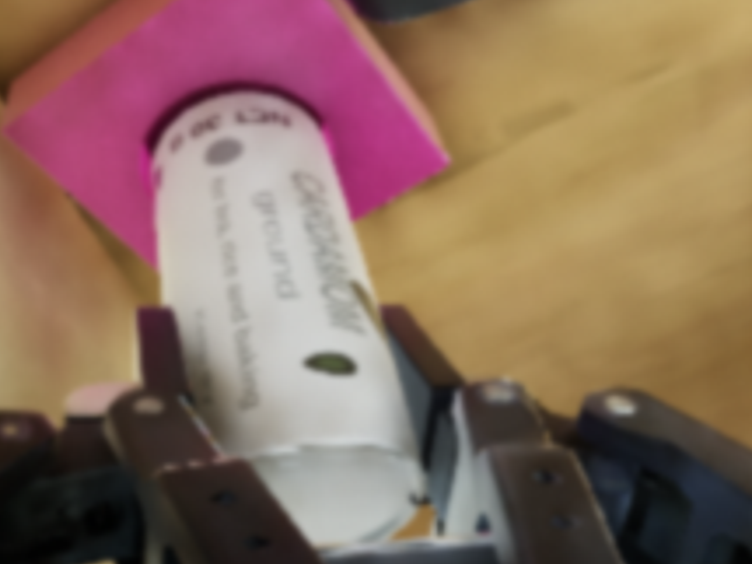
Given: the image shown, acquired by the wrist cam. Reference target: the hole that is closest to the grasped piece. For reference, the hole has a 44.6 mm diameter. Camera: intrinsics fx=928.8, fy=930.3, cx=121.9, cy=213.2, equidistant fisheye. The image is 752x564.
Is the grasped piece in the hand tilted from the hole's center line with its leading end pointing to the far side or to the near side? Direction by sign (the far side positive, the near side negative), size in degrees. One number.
-2

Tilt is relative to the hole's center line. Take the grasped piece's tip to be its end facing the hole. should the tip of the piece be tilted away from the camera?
yes

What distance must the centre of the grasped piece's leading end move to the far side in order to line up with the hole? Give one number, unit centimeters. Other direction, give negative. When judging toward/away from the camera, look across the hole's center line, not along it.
0.22

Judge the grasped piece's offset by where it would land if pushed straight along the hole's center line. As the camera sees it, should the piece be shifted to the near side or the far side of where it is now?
the far side

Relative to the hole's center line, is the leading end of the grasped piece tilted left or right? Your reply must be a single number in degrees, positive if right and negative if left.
-3

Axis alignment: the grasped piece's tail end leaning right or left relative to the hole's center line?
right

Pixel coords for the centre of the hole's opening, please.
(237, 164)

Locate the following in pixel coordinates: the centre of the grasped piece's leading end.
(239, 163)

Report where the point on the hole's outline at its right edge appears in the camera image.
(333, 153)

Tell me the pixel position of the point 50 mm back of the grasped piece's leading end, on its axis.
(272, 330)

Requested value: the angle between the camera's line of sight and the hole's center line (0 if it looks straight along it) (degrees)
37°

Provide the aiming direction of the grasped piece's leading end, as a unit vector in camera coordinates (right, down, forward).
[-0.03, -0.65, 0.76]

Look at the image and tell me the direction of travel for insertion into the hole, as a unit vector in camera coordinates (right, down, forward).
[0.03, -0.64, 0.77]

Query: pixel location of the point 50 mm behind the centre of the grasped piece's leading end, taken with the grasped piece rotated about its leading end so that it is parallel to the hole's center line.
(256, 326)
